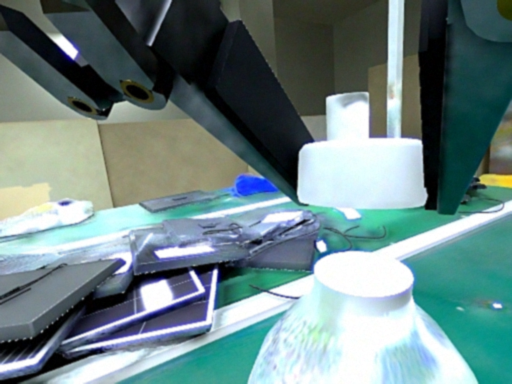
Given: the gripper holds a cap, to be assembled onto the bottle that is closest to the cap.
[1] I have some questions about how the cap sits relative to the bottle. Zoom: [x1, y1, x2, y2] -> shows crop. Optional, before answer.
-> [190, 84, 490, 384]
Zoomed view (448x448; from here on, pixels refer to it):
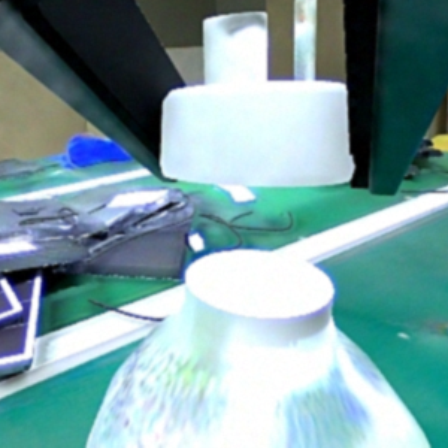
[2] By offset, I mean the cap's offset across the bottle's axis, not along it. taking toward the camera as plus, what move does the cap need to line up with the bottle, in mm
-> -2.4 mm
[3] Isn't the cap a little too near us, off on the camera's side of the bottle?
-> Yes
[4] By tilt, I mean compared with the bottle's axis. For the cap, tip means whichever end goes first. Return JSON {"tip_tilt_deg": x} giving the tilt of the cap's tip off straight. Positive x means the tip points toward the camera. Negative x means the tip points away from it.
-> {"tip_tilt_deg": 8.3}
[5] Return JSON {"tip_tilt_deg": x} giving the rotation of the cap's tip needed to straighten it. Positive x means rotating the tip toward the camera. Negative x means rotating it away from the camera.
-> {"tip_tilt_deg": -8.3}
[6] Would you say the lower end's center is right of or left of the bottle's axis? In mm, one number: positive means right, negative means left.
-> -0.7
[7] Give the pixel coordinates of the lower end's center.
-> (250, 174)
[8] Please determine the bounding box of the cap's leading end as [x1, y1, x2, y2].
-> [161, 166, 352, 187]
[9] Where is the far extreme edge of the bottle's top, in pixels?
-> (254, 250)
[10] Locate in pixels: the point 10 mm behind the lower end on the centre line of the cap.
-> (251, 125)
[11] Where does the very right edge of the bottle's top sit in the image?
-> (333, 285)
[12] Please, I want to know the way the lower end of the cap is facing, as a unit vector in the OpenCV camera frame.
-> [0.01, 1.00, 0.08]
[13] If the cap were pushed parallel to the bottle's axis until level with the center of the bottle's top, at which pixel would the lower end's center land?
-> (251, 283)
